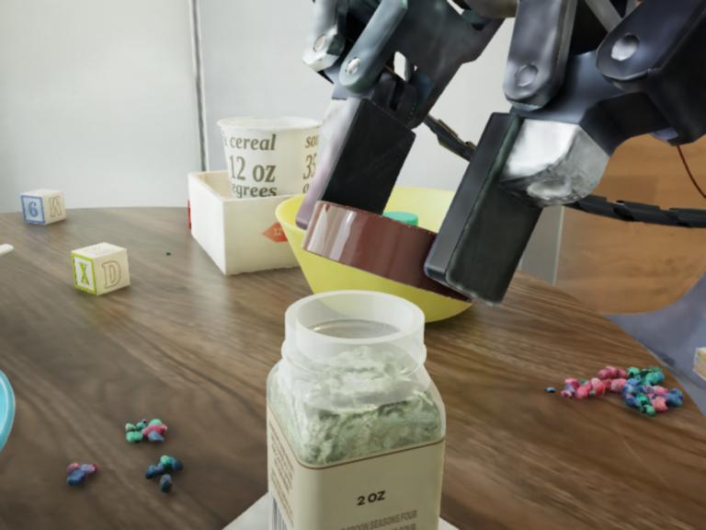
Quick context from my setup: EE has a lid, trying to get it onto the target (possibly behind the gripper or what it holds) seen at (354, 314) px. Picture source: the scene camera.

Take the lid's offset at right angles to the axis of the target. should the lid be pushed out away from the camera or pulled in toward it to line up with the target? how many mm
pushed out away from the camera, 12.7 mm
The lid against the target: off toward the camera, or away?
toward the camera
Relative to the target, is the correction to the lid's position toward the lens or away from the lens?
Away from the lens
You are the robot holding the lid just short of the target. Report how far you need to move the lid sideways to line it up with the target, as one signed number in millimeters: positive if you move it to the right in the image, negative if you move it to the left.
-8.2 mm
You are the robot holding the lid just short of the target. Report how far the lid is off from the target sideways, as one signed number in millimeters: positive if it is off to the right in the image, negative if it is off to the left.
+8.2 mm
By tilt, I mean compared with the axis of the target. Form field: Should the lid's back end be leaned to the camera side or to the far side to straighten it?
The back end should be leaned 16.6° to the camera side.
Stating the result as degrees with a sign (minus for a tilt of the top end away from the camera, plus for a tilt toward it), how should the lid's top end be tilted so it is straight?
+16.6°
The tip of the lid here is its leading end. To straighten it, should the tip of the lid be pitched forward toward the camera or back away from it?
The tip should be pitched back away from the camera.
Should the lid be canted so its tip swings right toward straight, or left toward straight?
Right
